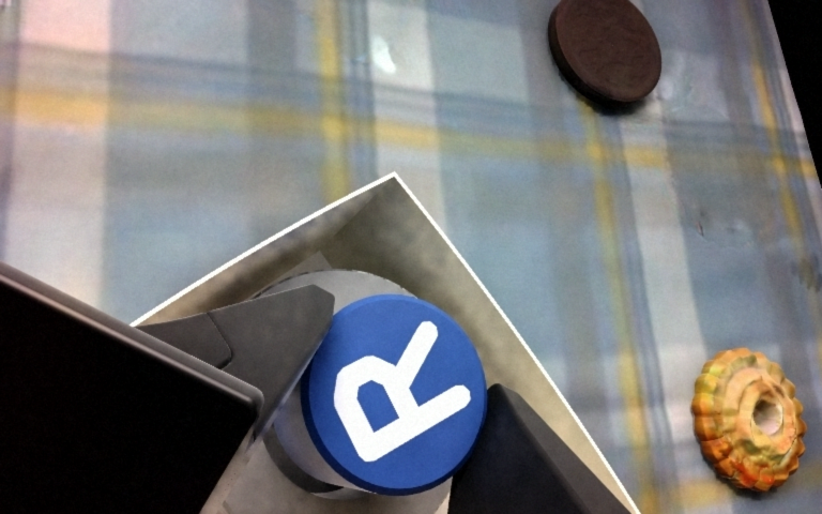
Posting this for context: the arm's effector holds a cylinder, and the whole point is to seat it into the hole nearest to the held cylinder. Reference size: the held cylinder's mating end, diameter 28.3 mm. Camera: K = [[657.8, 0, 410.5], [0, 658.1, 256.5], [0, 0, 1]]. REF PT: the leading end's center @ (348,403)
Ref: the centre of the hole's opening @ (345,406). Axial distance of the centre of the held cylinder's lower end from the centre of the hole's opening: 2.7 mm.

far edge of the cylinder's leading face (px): (421,390)
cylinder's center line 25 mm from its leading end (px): (390,393)
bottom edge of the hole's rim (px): (359,498)
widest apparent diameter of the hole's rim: 180 px
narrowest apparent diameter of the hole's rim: 167 px
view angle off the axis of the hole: 17 deg
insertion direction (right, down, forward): [-0.39, 0.25, 0.89]
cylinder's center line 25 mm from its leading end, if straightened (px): (400,394)
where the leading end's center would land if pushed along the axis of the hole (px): (344,404)

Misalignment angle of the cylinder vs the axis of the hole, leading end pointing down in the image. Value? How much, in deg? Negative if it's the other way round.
1

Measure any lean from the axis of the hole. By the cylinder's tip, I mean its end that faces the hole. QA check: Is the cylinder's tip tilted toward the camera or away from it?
The tip is tilted 4° away from the camera.
